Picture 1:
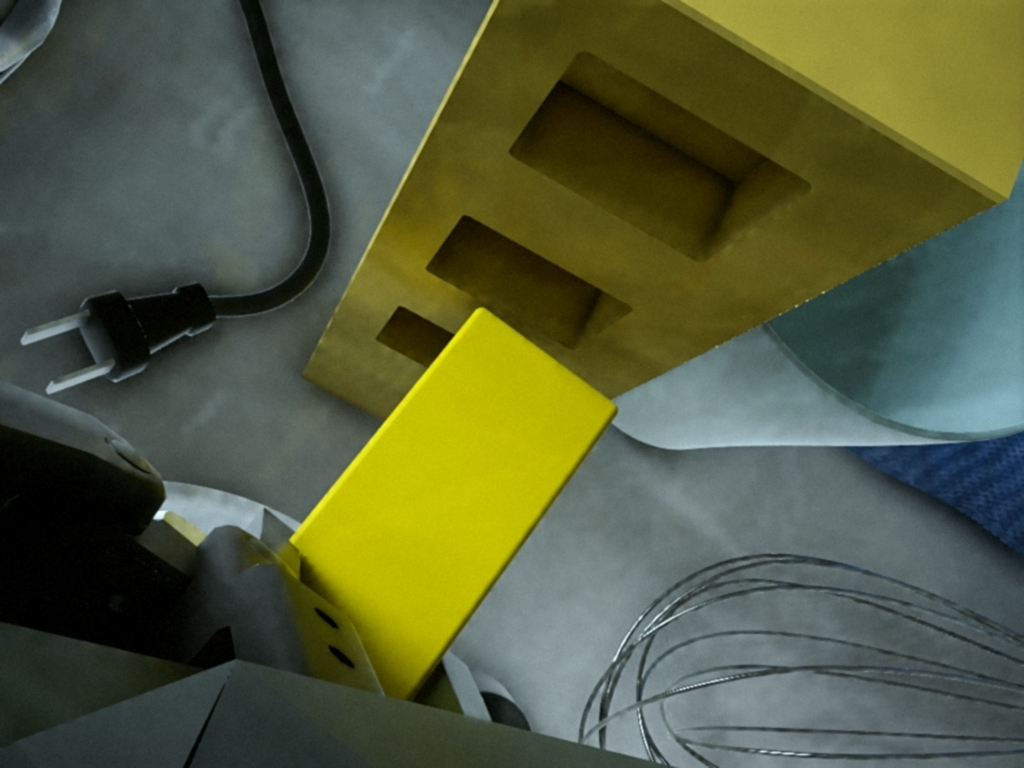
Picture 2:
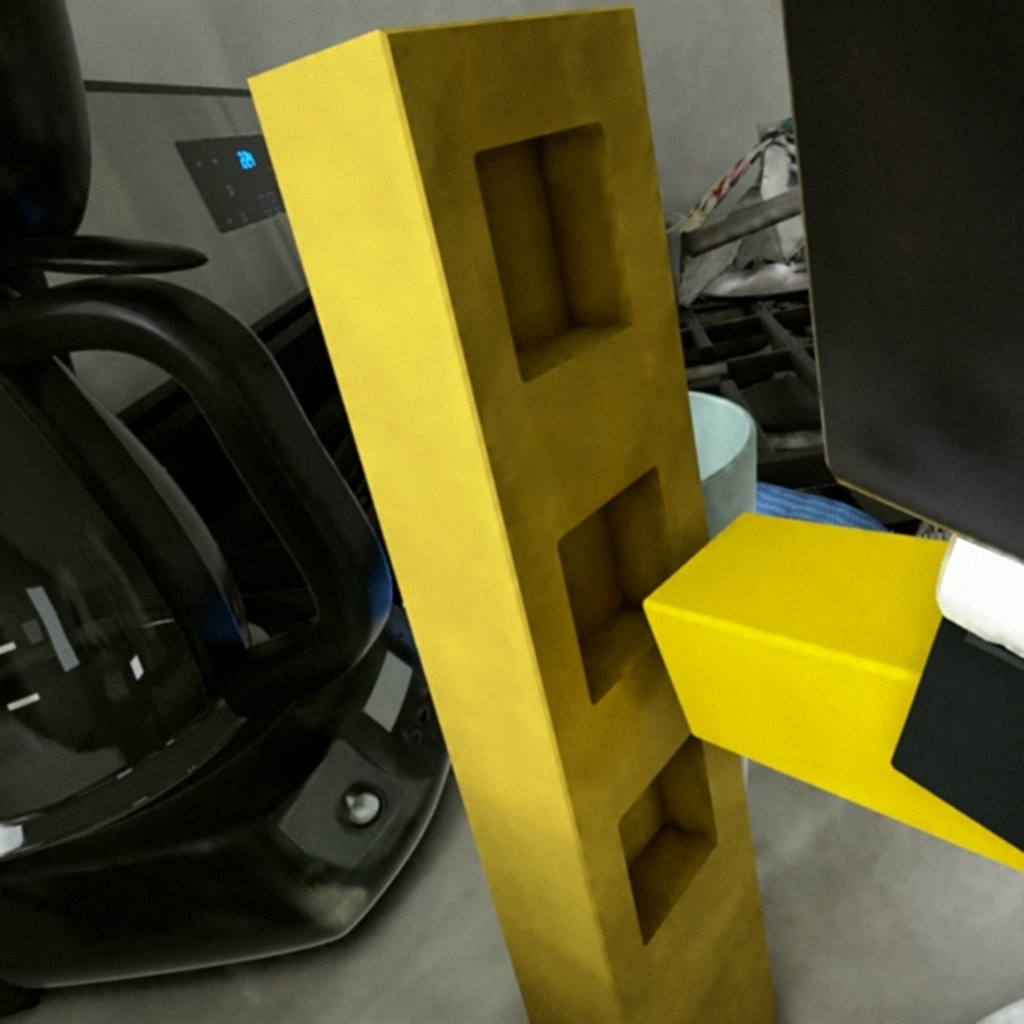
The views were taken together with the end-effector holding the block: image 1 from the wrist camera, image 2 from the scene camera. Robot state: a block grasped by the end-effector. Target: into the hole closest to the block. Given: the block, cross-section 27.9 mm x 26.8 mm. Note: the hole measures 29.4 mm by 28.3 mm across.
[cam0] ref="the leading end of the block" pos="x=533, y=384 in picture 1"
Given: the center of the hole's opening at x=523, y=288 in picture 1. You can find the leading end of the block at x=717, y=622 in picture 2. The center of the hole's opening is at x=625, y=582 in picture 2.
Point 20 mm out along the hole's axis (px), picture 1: x=467, y=400
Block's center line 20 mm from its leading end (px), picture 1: x=461, y=478
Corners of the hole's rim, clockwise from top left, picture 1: x=464, y=213, x=635, y=308, x=573, y=351, x=424, y=269
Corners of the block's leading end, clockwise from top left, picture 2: x=637, y=601, x=743, y=508, x=784, y=640, x=690, y=737
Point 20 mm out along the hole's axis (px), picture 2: x=740, y=603
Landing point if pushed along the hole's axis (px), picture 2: x=667, y=612
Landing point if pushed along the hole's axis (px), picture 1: x=556, y=335

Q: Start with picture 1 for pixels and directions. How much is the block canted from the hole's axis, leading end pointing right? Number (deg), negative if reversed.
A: 11

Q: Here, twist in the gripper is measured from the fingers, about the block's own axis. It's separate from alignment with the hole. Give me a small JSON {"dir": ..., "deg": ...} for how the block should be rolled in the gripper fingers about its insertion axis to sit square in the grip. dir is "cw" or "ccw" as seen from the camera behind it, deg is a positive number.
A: {"dir": "cw", "deg": 14}

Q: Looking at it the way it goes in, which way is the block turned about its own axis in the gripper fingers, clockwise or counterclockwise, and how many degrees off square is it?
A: 14° counterclockwise

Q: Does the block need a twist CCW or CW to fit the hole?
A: It needs an 8° twist CW.

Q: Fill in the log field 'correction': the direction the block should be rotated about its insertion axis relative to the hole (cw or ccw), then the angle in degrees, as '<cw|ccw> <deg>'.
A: cw 8

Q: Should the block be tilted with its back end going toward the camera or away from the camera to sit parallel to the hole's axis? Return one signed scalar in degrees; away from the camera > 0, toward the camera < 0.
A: 6

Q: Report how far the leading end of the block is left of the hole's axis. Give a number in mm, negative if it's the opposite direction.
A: -8.1

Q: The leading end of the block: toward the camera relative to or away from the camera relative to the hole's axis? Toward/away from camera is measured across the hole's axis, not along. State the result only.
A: Away

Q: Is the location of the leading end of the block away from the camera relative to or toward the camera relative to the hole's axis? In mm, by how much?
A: 12.8 mm away

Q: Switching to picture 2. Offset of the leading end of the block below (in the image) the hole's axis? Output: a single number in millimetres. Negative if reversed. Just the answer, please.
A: 3.6

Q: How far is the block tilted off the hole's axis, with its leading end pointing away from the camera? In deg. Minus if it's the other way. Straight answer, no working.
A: 12

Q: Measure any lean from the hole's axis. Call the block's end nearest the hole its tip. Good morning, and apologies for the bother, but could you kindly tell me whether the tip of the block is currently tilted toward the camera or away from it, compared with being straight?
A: Away
